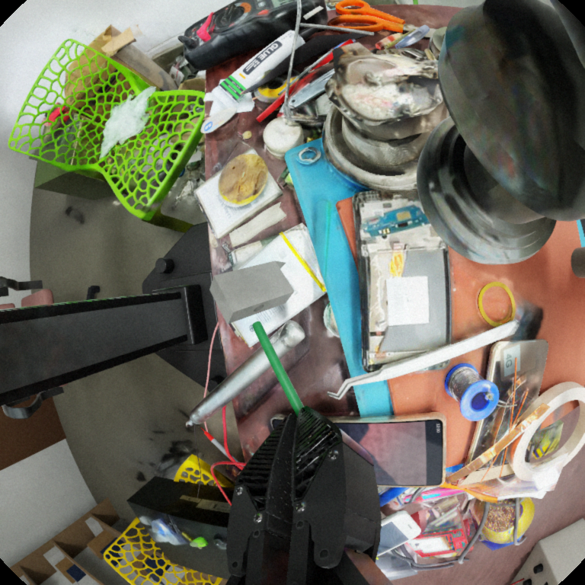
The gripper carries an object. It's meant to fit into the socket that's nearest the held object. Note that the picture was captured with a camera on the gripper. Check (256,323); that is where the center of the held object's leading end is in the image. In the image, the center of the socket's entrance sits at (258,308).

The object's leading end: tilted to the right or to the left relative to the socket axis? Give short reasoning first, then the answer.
Leading end at (256,323)
50 mm back along its center line: (288,388)
If it were straight, that would be at (294,387)
The difference has a component of 5.1 px to the left
At about 1.58 px/mm, that's 5.1 / 1.58 = 3.2 mm
Its back end leans asin(3.2 / 50) = 4° that way, so its leading end points to the right
Answer: right

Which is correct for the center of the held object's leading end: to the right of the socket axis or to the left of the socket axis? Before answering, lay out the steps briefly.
Leading end at (256,323), socket at (258,308)
Gap along the axis ≈ 9.4 mm
Pushed straight in, it lands at (249,312)
Its miss has a component of 10.0 px to the left
Scale that way ≈ 1.43 px/mm
Offset = 10.0 / 1.43 = 7.0 mm
Answer: left

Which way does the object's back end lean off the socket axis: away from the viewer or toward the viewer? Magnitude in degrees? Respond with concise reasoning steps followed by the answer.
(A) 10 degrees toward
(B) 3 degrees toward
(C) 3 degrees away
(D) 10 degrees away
If it were straight, the object would be seen about 74° from end-on
It's seen about 64° from end-on
Its back end leans 74 - 64 = 10° toward the viewer, so its leading end points away from the viewer
Answer: A

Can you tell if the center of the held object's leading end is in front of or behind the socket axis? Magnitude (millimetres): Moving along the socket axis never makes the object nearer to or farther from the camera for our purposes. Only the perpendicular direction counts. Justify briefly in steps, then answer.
Leading end at (256,323), socket at (258,308)
Gap along the axis ≈ 9.4 mm
Pushed straight in, it lands at (249,312)
Its miss has a component of 1.2 px toward the viewer
Scale that way ≈ 0.46 px/mm
Offset = 1.2 / 0.46 = 2.6 mm
Answer: in front, 2.6 mm
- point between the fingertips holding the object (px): (301,413)
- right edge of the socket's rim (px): (263,305)
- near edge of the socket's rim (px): (258,306)
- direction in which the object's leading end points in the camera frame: [-0.45, -0.76, 0.47]
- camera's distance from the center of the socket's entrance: 19.2 cm
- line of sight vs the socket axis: 71 degrees
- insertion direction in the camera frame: [-0.52, -0.80, 0.31]
